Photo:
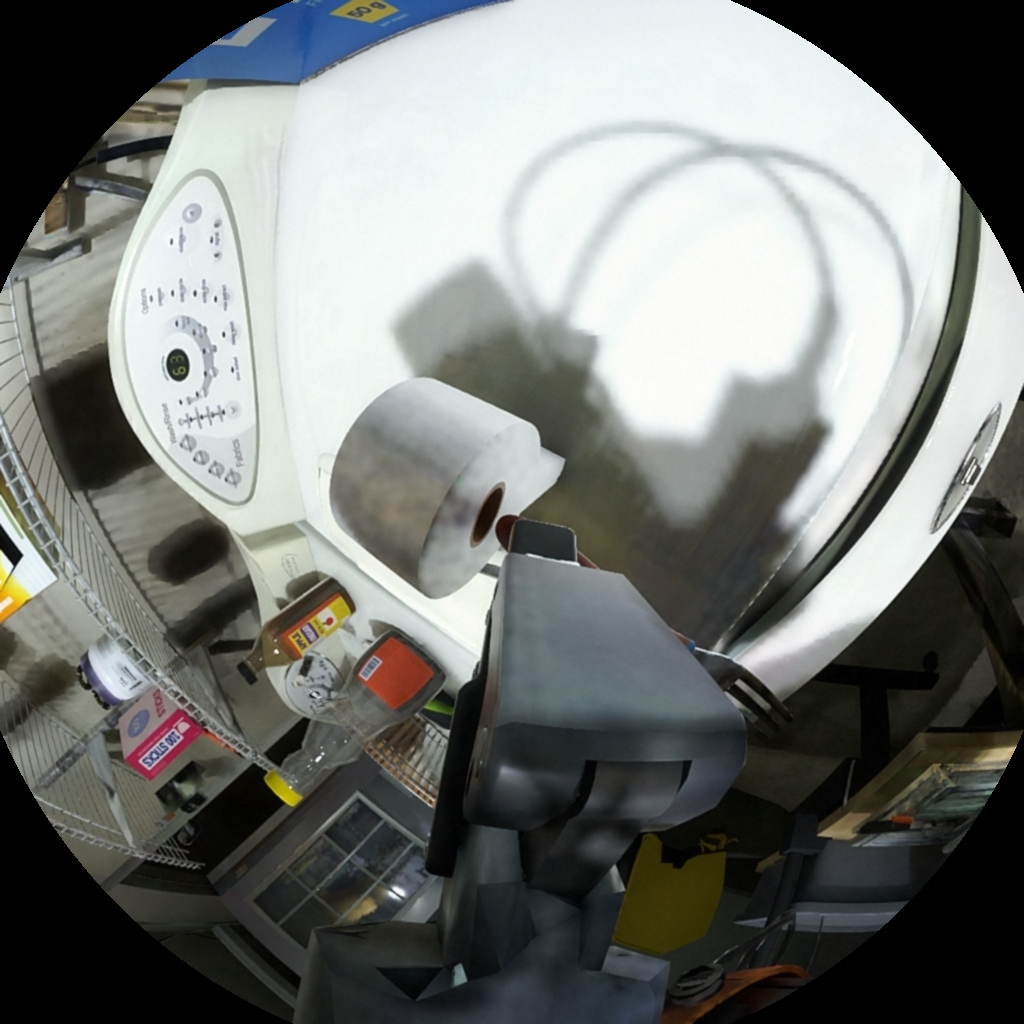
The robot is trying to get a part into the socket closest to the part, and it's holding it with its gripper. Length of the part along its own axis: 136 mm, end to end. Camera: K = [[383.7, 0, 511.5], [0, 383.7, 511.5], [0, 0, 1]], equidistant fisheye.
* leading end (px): [497, 521]
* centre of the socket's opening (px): [487, 515]
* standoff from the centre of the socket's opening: 1.7 mm
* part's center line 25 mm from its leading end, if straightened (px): [552, 554]
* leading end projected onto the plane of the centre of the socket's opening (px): [494, 519]
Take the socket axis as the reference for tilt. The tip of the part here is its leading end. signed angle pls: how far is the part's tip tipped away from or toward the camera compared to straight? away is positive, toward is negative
+5°
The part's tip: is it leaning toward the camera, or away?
away
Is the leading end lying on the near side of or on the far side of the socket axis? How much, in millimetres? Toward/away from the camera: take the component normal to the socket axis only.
far side, 8.8 mm
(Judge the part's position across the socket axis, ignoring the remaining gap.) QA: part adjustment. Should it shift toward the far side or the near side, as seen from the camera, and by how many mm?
Near side, 8.8 mm
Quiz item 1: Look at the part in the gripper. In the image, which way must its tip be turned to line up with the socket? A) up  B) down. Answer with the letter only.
B
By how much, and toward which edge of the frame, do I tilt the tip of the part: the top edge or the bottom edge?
5° toward the bottom edge
